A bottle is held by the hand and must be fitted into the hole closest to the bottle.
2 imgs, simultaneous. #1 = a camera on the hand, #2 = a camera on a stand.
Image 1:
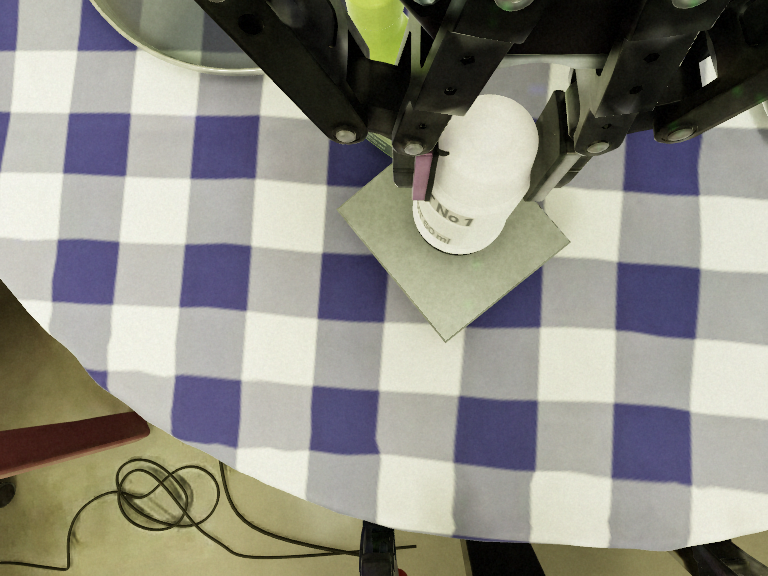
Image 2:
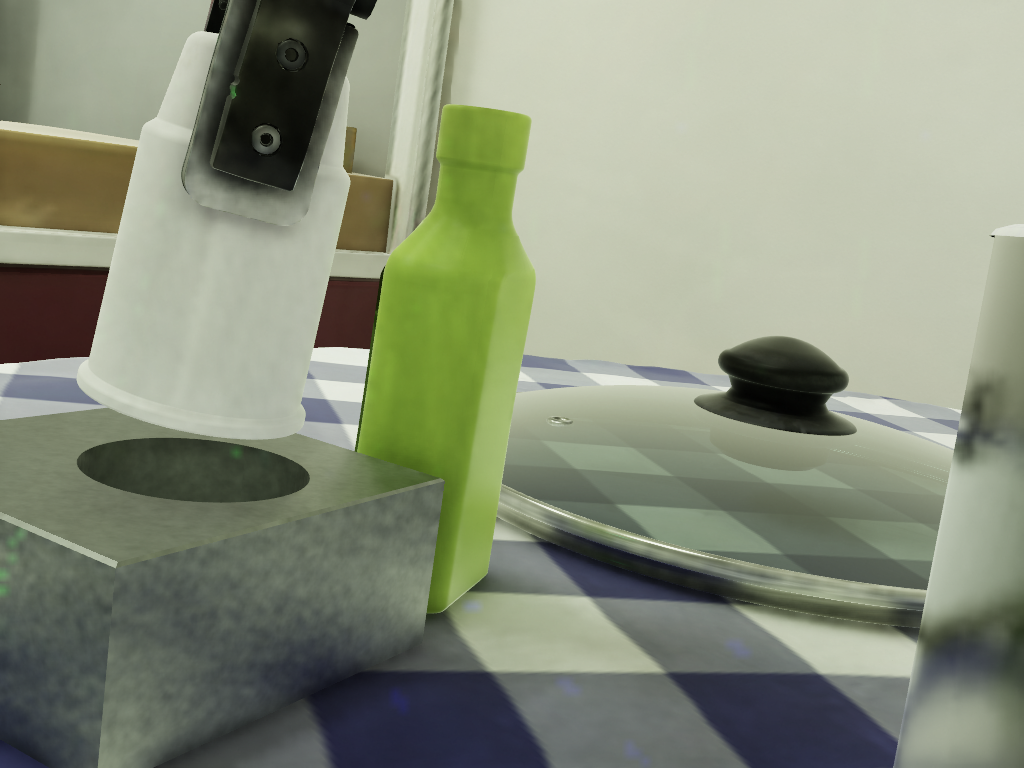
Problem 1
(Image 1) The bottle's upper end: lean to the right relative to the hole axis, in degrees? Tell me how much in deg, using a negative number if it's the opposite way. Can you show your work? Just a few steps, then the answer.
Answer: Leading end at (459, 208)
50 mm back along its center line: (479, 162)
If it were straight, that would be at (472, 177)
The difference has a component of 7.9 px to the right
At about 2.82 px/mm, that's 7.9 / 2.82 = 2.8 mm
Its upper end leans asin(2.8 / 50) = 3° that way, so its leading end points to the left
So: 3
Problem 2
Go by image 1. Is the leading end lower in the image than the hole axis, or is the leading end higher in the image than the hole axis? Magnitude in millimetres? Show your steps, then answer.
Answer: Leading end at (459, 208), hole at (458, 211)
Gap along the axis ≈ 13.4 mm
Pushed straight in, it lands at (456, 214)
Its miss has a component of 3.6 px toward the bottom of the picture
Scale that way ≈ 1.96 px/mm
Offset = 3.6 / 1.96 = 1.8 mm
So: lower, 1.8 mm
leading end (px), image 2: (193, 401)
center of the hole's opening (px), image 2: (196, 467)
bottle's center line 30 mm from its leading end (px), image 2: (226, 255)
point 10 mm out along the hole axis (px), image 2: (201, 419)
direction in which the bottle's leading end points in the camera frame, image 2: [-0.27, 0.95, 0.19]
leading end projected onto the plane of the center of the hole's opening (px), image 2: (186, 465)
